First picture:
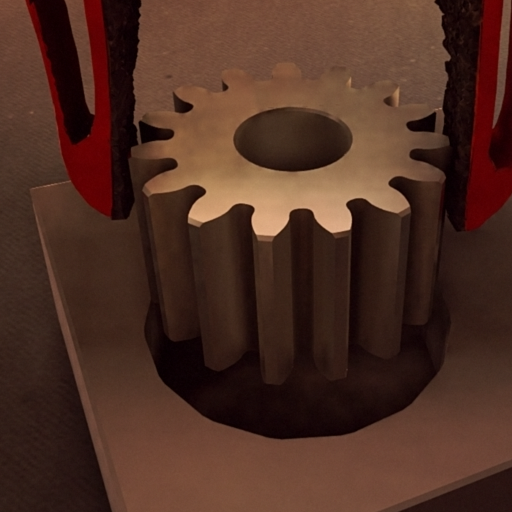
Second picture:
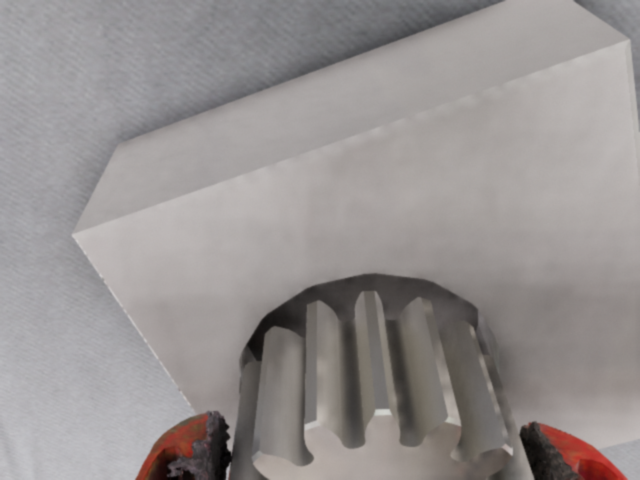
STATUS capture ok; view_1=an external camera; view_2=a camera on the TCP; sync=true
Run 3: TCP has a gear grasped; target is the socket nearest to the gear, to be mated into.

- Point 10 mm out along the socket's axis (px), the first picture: [302, 265]
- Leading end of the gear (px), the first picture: [296, 279]
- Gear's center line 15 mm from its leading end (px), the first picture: [294, 199]
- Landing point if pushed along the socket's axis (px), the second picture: [365, 370]
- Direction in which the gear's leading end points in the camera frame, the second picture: [0.00, -0.51, 0.86]
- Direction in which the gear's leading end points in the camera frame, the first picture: [-0.05, 0.78, 0.62]
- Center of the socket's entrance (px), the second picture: [369, 379]
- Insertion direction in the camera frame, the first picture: [-0.09, 0.76, 0.64]
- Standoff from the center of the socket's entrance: 5.2 mm

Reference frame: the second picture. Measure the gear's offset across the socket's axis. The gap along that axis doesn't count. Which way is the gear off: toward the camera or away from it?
Toward the camera, 2.2 mm.

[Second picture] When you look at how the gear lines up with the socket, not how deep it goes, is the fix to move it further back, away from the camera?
Yes

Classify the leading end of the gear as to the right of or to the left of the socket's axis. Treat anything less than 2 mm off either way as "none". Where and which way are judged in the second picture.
none
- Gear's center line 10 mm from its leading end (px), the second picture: [372, 438]

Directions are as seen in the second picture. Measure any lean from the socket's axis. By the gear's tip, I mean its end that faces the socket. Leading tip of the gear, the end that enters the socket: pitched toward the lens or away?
Away

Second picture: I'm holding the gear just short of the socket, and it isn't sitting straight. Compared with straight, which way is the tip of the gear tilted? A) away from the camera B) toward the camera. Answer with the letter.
A
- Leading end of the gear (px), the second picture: [368, 392]
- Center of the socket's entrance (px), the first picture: [300, 313]
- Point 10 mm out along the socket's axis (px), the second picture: [375, 423]
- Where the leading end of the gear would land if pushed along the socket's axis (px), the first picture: [295, 303]
